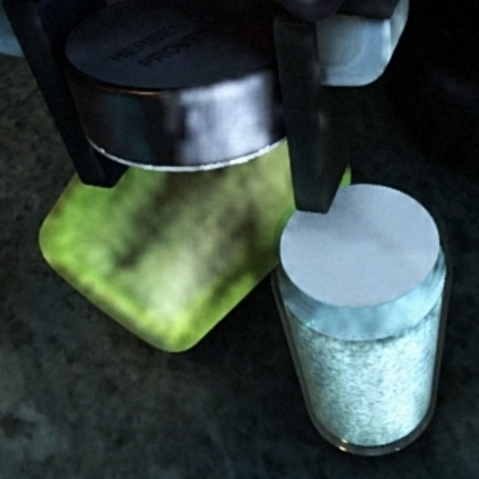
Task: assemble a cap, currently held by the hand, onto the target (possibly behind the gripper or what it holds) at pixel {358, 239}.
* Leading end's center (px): (199, 110)
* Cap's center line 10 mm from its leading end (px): (187, 58)
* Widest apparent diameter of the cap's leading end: 227 px
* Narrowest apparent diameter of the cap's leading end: 112 px
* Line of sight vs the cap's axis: 63°

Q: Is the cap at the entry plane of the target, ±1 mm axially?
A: No
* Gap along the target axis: 2.59 cm
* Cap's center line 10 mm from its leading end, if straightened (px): (183, 64)
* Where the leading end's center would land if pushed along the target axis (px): (230, 202)

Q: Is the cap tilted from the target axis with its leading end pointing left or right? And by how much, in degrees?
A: Left, 5°

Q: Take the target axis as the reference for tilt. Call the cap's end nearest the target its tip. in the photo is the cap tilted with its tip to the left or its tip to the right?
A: left

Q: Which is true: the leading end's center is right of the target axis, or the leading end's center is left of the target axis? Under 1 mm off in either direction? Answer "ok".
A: Left

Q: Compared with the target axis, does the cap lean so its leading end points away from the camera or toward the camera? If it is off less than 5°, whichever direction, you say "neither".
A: Toward

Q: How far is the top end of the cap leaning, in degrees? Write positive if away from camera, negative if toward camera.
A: +11°

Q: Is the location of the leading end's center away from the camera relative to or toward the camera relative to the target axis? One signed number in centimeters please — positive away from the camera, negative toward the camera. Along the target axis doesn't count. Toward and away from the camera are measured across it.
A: 1.89

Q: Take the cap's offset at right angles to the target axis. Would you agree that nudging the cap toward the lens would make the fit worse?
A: No
